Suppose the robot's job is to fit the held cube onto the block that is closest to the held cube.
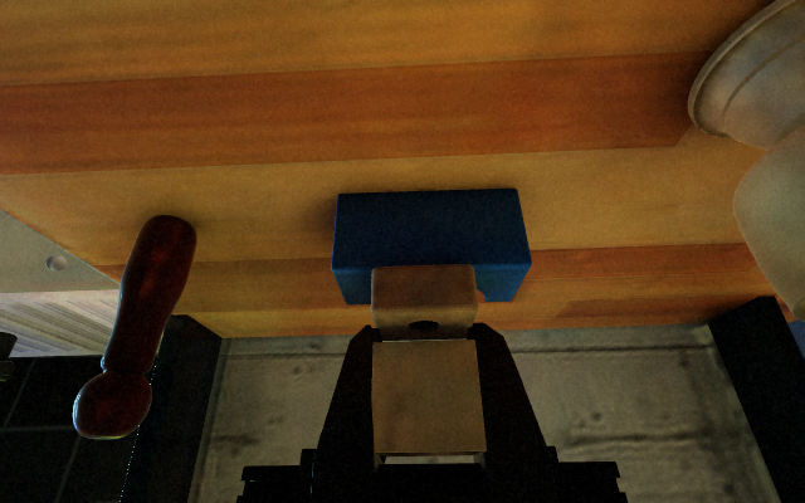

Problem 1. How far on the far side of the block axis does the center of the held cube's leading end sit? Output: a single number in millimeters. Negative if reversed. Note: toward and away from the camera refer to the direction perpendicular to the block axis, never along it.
+9.8

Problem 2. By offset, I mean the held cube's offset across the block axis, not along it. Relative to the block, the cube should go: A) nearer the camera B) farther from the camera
A

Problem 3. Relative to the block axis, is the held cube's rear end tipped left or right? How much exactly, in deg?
0°

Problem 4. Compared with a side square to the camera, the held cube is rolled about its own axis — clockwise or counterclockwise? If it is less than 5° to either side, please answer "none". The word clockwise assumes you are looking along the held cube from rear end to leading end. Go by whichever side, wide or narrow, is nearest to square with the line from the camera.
none
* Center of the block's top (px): [424, 327]
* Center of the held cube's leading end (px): [424, 353]
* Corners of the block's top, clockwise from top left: [369, 311], [480, 308], [468, 340], [379, 342]
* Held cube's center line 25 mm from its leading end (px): [427, 440]
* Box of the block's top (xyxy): [369, 308, 480, 342]
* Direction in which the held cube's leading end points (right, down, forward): [-0.01, -0.87, 0.49]
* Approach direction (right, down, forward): [-0.02, -0.87, 0.49]
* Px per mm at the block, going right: 3.3
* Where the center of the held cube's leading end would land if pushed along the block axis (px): [423, 337]
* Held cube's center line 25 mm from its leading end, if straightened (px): [428, 440]
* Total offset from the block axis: 9.8 mm
